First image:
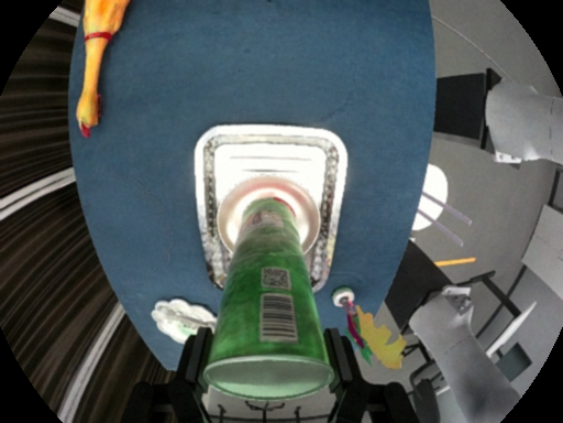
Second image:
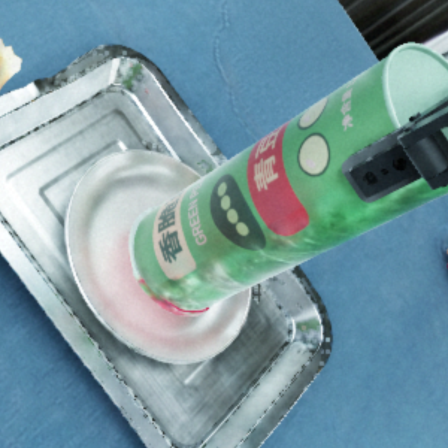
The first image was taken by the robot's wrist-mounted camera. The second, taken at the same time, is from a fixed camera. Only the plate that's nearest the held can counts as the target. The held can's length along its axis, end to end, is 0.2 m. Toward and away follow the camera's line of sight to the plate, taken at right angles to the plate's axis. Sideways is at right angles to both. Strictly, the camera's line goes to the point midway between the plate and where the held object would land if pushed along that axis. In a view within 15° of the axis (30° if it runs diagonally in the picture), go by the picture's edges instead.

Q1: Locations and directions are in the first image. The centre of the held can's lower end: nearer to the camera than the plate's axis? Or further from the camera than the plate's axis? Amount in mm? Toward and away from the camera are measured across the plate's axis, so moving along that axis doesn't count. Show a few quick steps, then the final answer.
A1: The first image: leading end at (268, 222), plate at (268, 226)
The second image: leading end at (175, 261), plate at (165, 252)
Let g be the gap along the axis, d the offset away from the first image's camera, and s the offset to the right in the first image
s ≈ 0.4 mm
In the first image it looks -5.2 mm out along the axis: 0.46 g + 0.89 d = -5.2
In the second image it looks 2.8 mm out along the axis: 0.67 g - 0.1 d - 0.74 s = 2.8
Solving: g = 3.5 mm, d = -7.6 mm
Answer: 7.6 mm nearer
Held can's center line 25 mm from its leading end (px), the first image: (268, 231)
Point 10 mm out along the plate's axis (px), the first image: (268, 229)
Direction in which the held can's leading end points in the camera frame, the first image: [-0.05, -0.39, 0.92]
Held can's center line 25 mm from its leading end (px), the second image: (200, 247)
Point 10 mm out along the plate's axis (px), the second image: (175, 247)
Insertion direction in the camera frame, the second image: [-0.58, 0.33, 0.74]
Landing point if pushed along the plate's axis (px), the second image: (172, 262)
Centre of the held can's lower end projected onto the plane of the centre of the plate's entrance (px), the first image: (268, 220)

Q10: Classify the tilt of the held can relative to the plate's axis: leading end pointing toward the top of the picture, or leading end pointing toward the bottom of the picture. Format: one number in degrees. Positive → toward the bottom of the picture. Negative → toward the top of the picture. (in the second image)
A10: 0

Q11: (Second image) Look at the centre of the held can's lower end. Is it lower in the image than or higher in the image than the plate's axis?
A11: Lower

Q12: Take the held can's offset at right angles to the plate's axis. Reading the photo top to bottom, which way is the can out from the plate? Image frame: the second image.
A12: Toward the bottom
